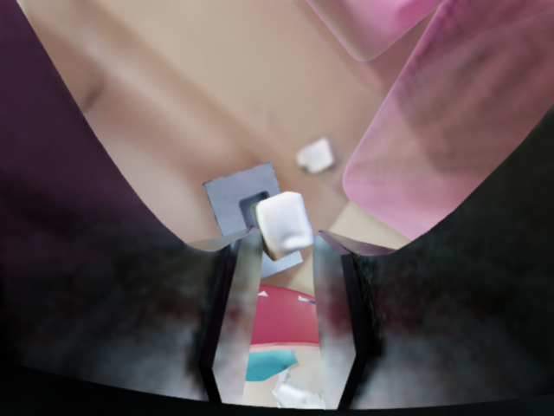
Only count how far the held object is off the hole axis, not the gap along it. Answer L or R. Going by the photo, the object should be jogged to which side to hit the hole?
R

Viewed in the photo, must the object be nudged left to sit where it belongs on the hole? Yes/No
No

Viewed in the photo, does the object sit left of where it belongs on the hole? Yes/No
Yes

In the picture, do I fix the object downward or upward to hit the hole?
Fix it downward in the picture.

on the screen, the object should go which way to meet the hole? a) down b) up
a
